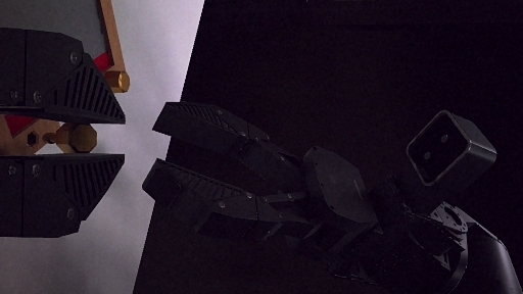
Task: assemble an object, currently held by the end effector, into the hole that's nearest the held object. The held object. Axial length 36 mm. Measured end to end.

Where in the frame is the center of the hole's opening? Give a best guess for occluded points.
[33, 139]
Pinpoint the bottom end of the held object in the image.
[44, 138]
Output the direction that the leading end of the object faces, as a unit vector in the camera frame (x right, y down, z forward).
[-0.82, -0.01, 0.57]
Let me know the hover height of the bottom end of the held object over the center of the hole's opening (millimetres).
8
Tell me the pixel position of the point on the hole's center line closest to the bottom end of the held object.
[46, 140]
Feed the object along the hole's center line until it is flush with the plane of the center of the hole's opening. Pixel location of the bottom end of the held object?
[30, 137]
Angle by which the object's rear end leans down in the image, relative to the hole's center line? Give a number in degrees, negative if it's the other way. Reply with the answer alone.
-1
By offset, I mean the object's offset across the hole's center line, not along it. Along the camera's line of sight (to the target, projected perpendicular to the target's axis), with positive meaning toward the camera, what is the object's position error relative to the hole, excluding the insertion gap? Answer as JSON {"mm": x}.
{"mm": 2}
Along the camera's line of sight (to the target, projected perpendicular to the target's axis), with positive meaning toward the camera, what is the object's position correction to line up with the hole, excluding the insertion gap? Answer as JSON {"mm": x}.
{"mm": -2}
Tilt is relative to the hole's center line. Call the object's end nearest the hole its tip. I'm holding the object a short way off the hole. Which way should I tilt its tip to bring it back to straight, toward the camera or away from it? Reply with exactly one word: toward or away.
toward
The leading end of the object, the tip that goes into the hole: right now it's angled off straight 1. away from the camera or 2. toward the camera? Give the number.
1
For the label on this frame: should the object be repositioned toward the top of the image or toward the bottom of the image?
Bottom
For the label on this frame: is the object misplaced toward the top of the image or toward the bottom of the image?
Top
